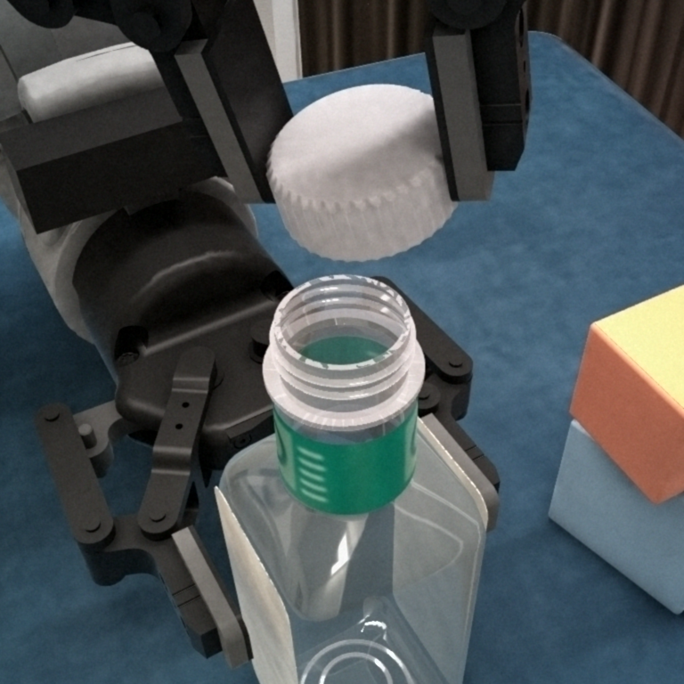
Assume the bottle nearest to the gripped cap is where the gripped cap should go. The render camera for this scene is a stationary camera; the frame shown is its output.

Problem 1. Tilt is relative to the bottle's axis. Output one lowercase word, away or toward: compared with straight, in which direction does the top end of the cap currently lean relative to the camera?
toward

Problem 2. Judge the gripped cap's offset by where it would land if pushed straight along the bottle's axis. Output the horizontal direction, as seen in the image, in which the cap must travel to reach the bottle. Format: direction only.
left

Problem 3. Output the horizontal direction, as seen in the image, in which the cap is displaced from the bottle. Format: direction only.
right

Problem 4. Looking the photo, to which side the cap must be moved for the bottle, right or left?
Left

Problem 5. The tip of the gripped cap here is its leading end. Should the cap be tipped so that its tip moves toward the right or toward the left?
Its tip should move toward the left.

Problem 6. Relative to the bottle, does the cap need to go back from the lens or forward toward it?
Forward toward the lens, 4.5 mm.

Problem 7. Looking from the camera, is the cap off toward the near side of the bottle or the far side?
Far side
